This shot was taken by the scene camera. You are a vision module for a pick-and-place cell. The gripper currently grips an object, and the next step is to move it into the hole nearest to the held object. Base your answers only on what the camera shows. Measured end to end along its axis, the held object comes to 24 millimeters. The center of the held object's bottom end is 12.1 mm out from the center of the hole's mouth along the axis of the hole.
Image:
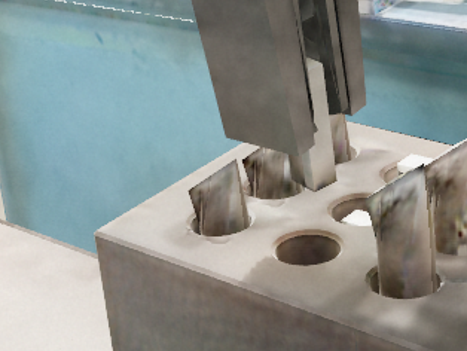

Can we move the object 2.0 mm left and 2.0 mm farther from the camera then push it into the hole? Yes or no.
No. That move goes the wrong way. Swing the object's top 2° right and 6° farther from the camera, pivoting on its bottom. Shift the object 2.0 mm left and 2.0 mm closer to the camera. Then guide it straight in.
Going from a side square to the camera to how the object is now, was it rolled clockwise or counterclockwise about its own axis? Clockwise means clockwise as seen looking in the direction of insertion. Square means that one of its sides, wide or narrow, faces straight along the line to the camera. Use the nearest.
Counterclockwise
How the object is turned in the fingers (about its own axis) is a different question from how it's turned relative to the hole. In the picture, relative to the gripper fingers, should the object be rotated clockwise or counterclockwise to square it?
It should be rotated counterclockwise.
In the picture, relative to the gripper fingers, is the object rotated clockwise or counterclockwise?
It's rotated clockwise.
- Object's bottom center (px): [312, 181]
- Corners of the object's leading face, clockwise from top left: [288, 182], [315, 169], [337, 181], [310, 194]
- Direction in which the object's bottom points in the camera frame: [0.21, 0.86, 0.46]
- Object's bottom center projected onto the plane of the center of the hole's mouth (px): [318, 241]
